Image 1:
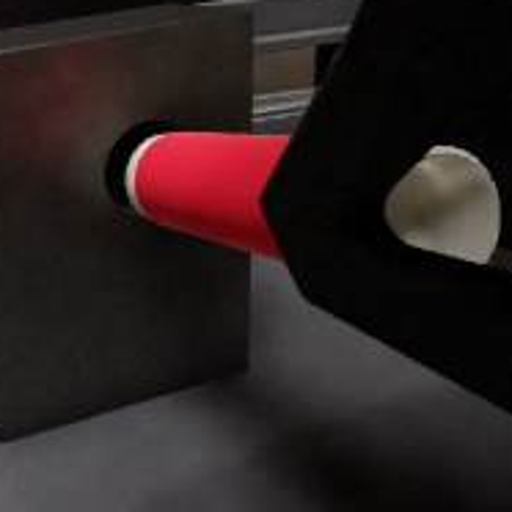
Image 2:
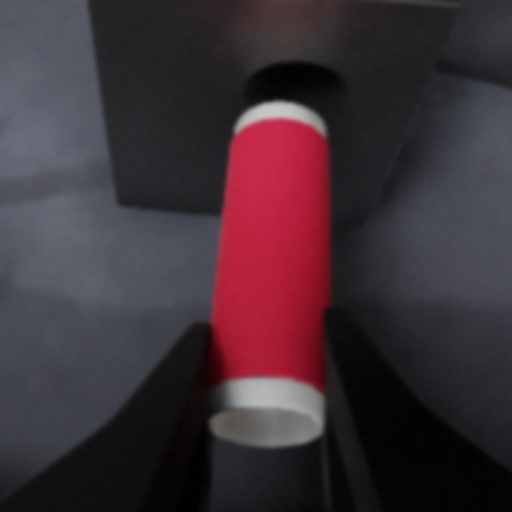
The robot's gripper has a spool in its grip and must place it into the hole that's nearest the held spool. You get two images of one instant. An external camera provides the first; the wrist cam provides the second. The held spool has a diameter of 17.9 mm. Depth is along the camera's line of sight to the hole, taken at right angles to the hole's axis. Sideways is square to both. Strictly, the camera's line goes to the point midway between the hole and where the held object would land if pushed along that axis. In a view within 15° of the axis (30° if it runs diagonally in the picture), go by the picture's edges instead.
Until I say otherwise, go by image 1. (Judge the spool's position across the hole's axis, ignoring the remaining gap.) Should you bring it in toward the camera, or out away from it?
Out away from it
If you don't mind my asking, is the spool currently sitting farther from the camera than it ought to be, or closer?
closer
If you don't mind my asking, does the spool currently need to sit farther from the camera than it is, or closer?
farther
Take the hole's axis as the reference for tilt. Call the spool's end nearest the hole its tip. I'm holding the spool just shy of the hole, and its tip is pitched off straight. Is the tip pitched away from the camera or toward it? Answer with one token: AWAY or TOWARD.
AWAY
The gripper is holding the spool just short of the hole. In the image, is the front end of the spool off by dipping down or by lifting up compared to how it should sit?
down
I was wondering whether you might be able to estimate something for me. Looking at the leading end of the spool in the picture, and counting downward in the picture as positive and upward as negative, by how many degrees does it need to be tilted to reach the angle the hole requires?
-9°
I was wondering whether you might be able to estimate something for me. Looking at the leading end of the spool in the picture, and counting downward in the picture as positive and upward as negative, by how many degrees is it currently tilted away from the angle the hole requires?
+9°
